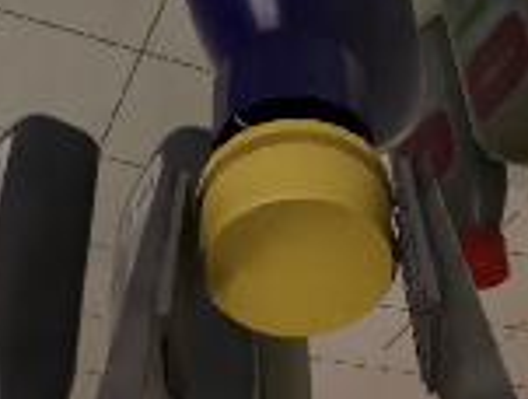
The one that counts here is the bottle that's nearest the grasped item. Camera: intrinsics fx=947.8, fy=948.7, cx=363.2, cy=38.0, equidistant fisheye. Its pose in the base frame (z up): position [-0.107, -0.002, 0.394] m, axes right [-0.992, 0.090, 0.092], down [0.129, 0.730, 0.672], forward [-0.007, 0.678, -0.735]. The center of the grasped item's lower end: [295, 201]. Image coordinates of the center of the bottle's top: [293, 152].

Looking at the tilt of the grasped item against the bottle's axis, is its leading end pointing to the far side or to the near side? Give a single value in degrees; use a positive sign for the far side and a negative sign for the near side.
14
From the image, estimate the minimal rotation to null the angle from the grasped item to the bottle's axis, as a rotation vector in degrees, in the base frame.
[-14, 1, 0]
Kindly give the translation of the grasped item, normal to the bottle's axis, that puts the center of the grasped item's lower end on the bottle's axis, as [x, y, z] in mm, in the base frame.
[-0.2, -0.2, 0.0]
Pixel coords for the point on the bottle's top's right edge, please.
[374, 147]
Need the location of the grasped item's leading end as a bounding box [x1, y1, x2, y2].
[197, 119, 392, 273]
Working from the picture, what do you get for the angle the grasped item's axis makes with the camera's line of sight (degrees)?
38
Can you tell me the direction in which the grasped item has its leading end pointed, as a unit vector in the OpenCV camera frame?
[-0.09, -0.47, 0.88]
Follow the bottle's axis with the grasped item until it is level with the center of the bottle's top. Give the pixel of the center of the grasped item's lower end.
[292, 152]
